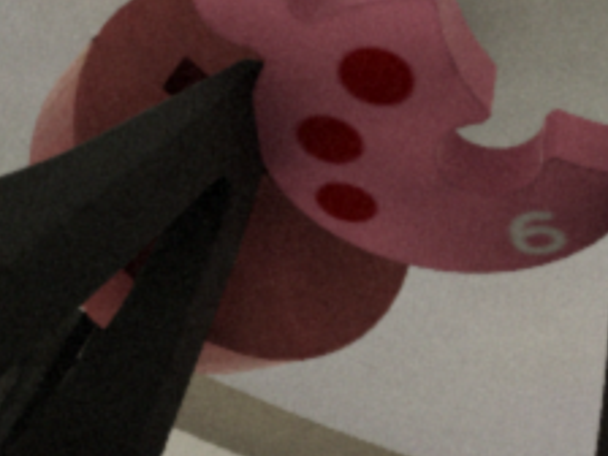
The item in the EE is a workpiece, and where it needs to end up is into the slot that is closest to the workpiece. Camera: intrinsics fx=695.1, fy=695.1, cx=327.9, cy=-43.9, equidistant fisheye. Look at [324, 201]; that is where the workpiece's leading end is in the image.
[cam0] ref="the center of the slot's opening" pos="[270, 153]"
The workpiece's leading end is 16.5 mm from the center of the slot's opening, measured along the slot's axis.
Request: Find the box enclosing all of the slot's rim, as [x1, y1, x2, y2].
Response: [161, 55, 366, 244]

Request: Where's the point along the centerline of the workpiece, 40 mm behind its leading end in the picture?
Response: [551, 84]

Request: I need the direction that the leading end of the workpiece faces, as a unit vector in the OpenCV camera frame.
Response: [-0.63, 0.53, 0.56]

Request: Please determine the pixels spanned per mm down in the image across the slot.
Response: 5.7

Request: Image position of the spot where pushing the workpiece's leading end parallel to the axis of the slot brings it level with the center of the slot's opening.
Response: [260, 232]

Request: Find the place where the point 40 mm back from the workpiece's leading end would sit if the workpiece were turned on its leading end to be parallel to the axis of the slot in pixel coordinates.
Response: [549, 81]

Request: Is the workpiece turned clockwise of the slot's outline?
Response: No.

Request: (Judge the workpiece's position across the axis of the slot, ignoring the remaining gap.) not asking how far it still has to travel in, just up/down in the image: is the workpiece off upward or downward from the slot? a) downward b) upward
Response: a

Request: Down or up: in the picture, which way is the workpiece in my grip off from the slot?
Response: down

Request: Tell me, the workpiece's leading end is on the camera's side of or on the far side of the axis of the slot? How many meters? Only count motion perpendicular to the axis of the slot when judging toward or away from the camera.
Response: camera's side, 0.0106 m

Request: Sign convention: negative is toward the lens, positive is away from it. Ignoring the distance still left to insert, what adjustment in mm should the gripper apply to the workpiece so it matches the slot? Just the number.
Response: 10.6

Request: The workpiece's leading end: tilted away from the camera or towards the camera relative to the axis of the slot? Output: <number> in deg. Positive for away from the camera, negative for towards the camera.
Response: 0
